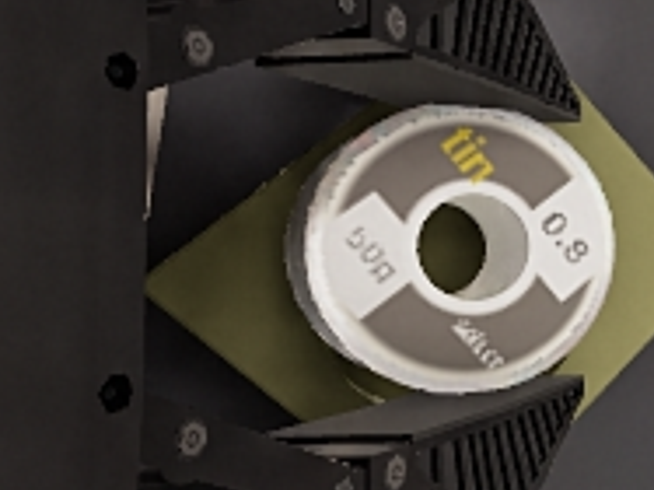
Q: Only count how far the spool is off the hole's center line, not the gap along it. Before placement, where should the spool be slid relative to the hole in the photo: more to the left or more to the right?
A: It should be slid more to the right.
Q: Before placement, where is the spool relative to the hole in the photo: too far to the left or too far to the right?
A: It's too far to the left.
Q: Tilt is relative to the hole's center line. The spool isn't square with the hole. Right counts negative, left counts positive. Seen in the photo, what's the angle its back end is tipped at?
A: -2°
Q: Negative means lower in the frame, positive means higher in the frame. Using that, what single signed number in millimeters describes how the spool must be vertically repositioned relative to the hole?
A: -10 mm
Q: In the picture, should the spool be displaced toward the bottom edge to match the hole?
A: Yes
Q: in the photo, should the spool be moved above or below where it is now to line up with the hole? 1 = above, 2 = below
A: 2
